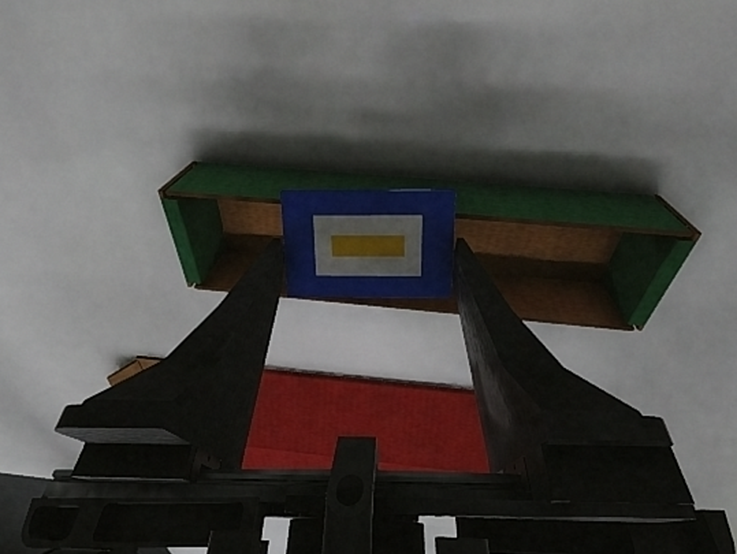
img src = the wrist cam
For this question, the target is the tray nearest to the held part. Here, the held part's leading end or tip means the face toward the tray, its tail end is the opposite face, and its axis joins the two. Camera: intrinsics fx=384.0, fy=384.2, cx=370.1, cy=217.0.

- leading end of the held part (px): (368, 243)
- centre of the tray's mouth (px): (411, 264)
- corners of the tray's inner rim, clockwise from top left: (175, 195), (680, 235), (626, 327), (201, 286)
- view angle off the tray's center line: 40 degrees
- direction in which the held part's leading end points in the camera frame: [0.04, -0.24, 0.97]
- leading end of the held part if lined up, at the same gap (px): (410, 280)
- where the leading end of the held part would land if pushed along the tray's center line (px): (370, 228)
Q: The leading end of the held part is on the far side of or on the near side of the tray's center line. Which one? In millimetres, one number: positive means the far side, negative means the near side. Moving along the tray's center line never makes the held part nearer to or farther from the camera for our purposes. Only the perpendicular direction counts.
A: -18.1
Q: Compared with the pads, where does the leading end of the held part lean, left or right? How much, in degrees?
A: Can't tell exactly from this view: probably between 5 degrees left and 39 degrees right. A closer look or another angle would help.
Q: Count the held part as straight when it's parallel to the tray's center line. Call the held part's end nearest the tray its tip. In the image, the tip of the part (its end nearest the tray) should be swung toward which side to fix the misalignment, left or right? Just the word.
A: right
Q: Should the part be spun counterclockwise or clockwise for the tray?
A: Clockwise
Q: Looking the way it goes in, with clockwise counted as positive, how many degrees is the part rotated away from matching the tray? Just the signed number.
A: -4
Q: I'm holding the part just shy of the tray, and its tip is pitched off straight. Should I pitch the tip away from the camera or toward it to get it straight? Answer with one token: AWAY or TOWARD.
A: TOWARD
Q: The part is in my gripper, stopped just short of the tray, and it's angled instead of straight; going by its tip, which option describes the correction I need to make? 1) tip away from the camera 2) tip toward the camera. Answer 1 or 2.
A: 2
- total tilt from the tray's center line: 20 degrees
